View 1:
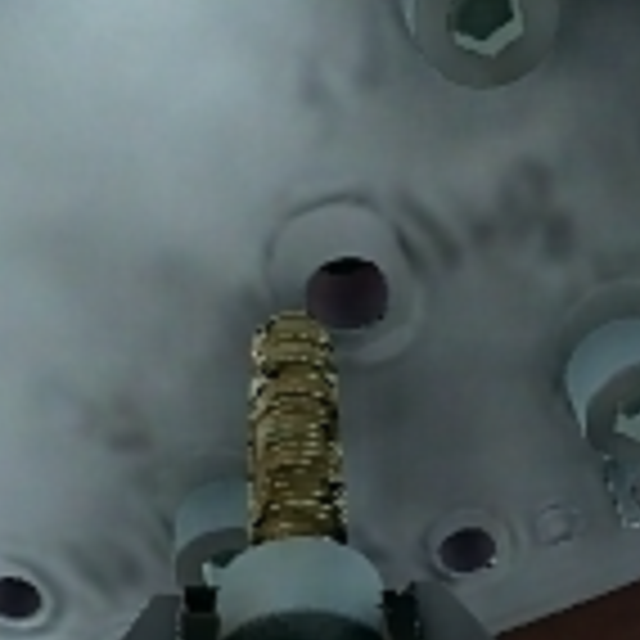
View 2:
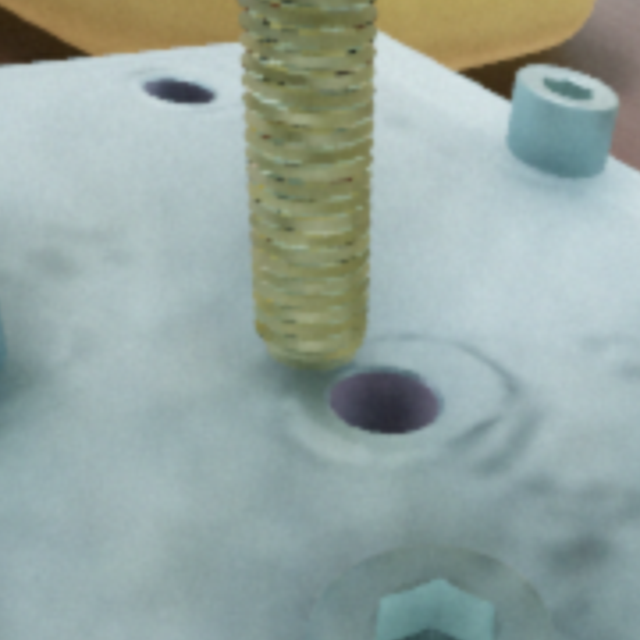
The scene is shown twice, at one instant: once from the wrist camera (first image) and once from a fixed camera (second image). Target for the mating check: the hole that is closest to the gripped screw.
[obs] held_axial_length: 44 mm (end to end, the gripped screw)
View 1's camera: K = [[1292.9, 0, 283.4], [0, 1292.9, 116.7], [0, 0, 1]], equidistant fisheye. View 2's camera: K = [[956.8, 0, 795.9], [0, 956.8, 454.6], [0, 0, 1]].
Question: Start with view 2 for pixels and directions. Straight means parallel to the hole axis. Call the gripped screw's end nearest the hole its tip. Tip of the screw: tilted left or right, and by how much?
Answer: Right by 2°
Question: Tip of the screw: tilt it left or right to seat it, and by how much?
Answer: Left by 2°
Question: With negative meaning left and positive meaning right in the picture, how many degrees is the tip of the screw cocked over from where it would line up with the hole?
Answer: 2°
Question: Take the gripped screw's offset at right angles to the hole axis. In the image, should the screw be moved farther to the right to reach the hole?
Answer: Yes
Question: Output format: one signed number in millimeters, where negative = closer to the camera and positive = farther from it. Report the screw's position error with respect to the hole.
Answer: 3.5
